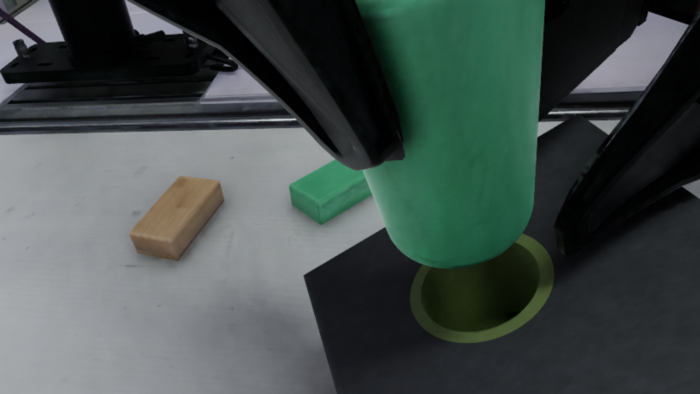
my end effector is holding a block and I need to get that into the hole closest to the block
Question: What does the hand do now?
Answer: Swing the block's tail end 8° left and 16° away from the camera, pivoting on its leading end. Move the block 2.9 mm left and 7.5 mm away from the camera. Then push it straight in.
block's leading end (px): [455, 209]
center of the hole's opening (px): [476, 283]
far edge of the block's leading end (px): [433, 158]
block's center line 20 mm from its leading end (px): [445, 148]
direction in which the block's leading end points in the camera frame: [0.39, 0.39, 0.84]
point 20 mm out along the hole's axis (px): [453, 234]
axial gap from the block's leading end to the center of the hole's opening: 33.7 mm
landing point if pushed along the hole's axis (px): [496, 298]
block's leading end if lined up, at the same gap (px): [433, 195]
